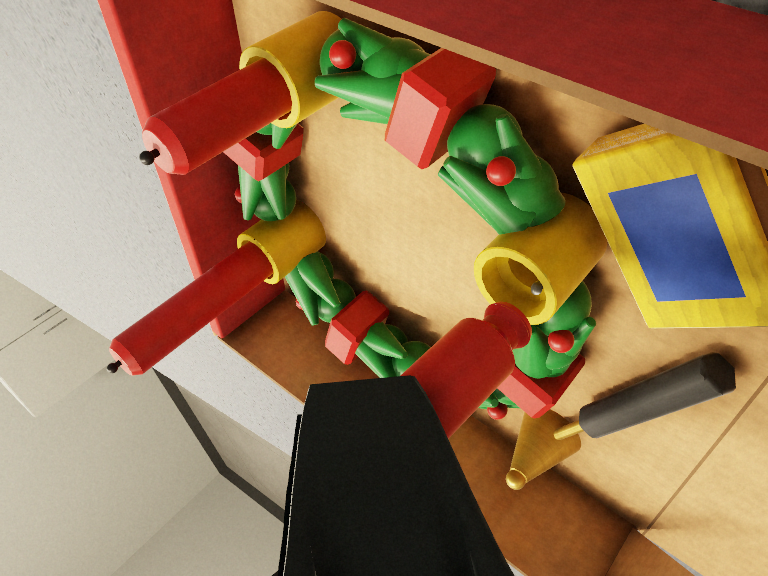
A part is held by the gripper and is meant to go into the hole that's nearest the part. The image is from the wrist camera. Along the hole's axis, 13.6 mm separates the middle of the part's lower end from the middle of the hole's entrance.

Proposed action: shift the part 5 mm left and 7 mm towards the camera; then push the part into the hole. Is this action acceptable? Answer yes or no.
No. That move goes the wrong way. Tilt the part's rear end 3° right, pivoting on its leading end. Shift the part 5 mm left and 7 mm away from the camera. Then guide it straight in.
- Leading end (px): x=511, y=320
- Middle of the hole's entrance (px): x=512, y=287
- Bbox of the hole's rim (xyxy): [481, 256, 545, 316]
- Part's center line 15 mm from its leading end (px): x=471, y=360
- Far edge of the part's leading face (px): x=501, y=331
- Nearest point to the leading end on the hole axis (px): x=482, y=320
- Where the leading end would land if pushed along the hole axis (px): x=542, y=286
